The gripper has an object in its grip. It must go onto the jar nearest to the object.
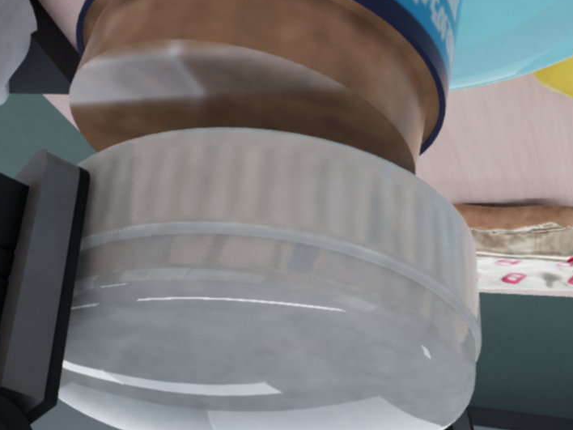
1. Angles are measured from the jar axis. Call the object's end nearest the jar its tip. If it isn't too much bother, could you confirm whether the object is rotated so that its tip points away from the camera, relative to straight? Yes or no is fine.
Yes

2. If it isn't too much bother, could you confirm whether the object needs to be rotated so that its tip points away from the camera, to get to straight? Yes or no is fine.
No

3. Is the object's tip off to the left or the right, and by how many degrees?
The left, 7°

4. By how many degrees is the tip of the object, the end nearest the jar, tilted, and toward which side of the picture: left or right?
7° to the left

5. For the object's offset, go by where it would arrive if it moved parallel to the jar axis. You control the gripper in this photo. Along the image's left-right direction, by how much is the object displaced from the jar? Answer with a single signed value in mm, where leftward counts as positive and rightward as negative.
-7.7 mm

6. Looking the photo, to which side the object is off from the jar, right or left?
Right

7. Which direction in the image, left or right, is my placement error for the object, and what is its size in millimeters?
Right, 7.7 mm
